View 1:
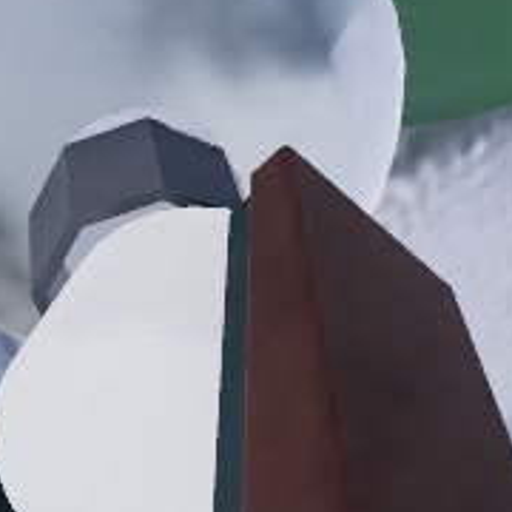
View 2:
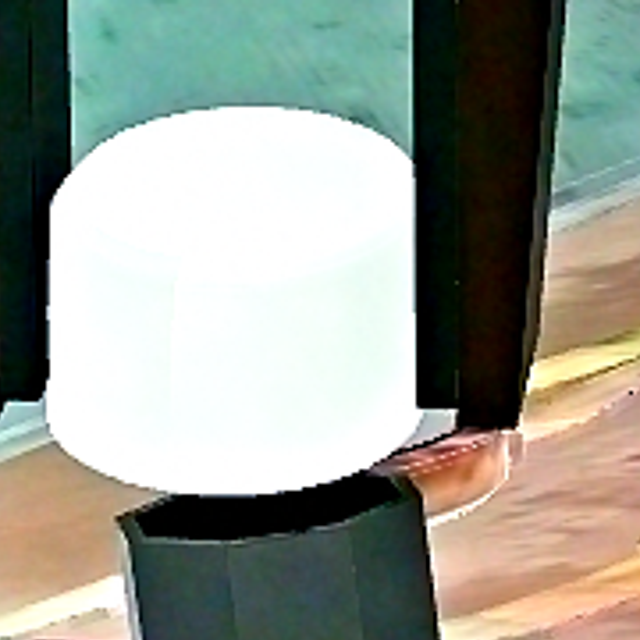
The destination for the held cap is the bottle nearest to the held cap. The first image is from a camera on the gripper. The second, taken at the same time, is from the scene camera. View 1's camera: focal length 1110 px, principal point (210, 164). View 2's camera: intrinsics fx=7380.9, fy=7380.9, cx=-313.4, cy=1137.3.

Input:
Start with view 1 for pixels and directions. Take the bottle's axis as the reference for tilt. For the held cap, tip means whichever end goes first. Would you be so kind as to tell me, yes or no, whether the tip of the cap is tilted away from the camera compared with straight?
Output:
Yes
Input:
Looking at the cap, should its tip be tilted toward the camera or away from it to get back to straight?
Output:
toward
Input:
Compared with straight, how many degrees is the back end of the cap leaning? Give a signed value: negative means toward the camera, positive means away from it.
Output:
-7°
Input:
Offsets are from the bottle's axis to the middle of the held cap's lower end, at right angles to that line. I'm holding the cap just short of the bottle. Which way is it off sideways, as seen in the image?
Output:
Right.
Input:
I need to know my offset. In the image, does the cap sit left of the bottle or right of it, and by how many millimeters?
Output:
Right of it, 3.9 mm
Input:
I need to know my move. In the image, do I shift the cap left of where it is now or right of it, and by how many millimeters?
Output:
Left of it, 3.9 mm
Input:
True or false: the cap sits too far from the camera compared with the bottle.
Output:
True
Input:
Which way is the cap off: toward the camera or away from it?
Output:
Away from the camera, 2.0 mm.
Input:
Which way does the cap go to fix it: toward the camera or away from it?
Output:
Toward the camera, 2.0 mm.
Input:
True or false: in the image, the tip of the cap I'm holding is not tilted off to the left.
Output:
True
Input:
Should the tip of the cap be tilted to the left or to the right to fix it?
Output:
The tip should be tilted to the left.
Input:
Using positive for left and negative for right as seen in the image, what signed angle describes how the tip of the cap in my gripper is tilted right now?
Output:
-16°
